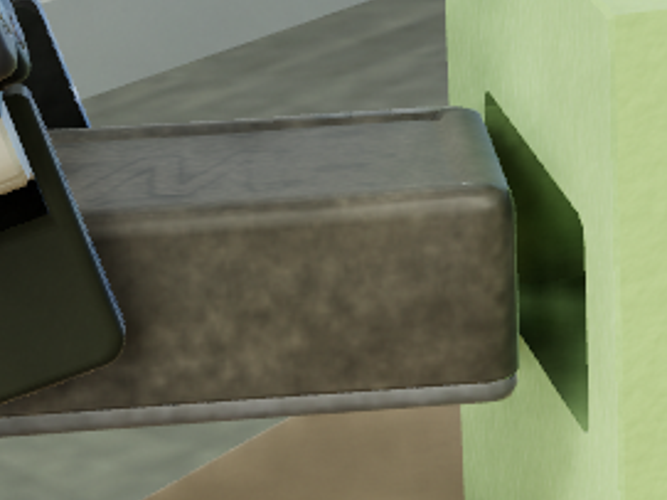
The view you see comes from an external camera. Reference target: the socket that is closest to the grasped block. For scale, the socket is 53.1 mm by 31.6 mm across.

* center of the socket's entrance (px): [535, 257]
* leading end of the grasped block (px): [504, 247]
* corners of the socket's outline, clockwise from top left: [483, 84], [584, 221], [589, 441], [490, 289]
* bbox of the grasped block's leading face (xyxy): [484, 105, 525, 398]
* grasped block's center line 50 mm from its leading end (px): [136, 271]
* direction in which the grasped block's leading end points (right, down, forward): [0.99, -0.06, 0.10]
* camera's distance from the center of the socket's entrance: 56.7 cm
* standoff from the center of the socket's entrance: 4.1 mm
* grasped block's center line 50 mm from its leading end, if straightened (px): [142, 293]
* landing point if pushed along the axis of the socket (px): [533, 243]

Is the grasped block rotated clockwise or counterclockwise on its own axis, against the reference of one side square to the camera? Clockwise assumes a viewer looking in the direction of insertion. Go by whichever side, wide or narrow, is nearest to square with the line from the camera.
clockwise

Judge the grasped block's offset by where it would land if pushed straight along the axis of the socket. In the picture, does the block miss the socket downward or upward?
It misses upward in the picture.

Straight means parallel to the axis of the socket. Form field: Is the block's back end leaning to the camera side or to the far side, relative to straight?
The back end leans 8.2° to the far side.

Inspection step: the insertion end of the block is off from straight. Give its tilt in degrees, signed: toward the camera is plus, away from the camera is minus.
8.2°

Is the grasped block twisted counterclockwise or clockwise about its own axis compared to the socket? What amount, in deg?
counterclockwise, 7.1°
